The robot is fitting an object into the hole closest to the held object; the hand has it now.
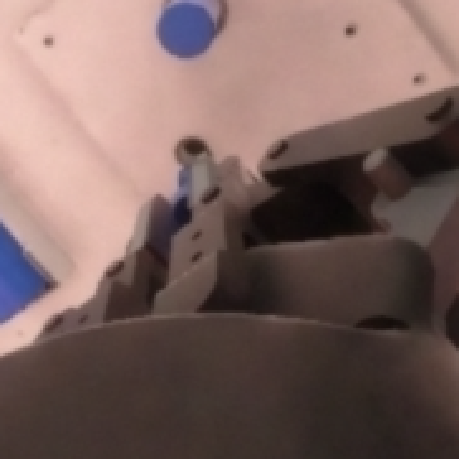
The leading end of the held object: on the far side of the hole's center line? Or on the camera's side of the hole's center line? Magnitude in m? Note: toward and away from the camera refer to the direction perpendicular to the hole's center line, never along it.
0.000 m
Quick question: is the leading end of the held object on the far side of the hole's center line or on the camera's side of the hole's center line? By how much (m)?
0.000 m
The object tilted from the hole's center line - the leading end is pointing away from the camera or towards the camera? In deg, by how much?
Unclear from this view: probably between 48° towards and 27° away. I'd look again from closer, or from another side.
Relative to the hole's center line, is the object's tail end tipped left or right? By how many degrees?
Can't tell exactly from this view: probably between 12° left and 63° right. A closer look or another angle would help.
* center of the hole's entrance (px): (193, 153)
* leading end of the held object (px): (191, 177)
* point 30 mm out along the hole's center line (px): (186, 185)
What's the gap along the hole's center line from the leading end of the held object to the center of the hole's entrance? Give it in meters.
Hard to tell at this size: probably 0.005 to 0.030 m. A closer look would help.
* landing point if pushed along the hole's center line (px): (195, 152)
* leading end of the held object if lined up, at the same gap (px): (188, 178)
